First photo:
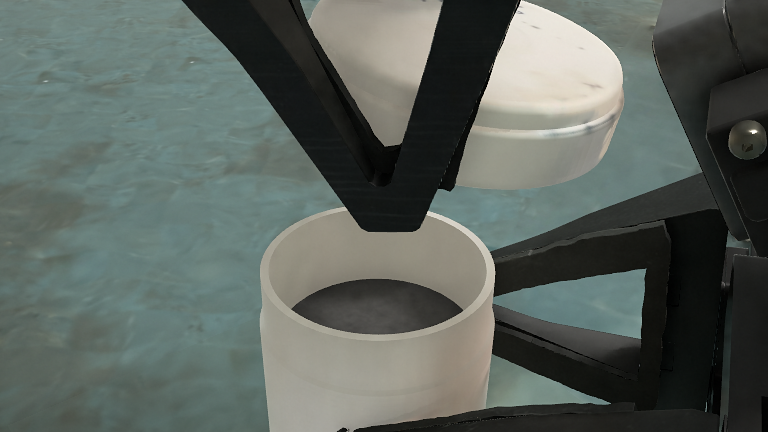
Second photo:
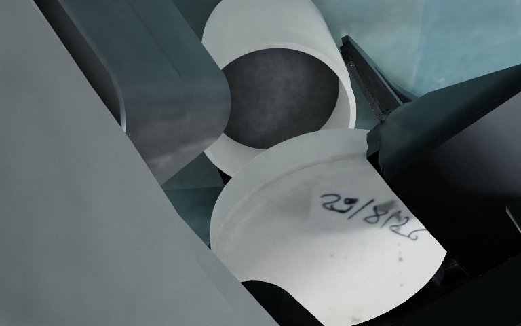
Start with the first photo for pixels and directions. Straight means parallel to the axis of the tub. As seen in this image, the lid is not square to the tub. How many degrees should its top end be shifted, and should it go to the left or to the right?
9 degrees, to the left

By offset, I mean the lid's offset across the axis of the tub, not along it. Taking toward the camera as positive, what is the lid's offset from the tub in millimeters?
1.4 mm

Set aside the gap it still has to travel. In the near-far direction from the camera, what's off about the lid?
It's too near the camera.

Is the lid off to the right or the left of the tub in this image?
The right

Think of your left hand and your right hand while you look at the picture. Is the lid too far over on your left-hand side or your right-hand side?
It's too far over on the right-hand side.
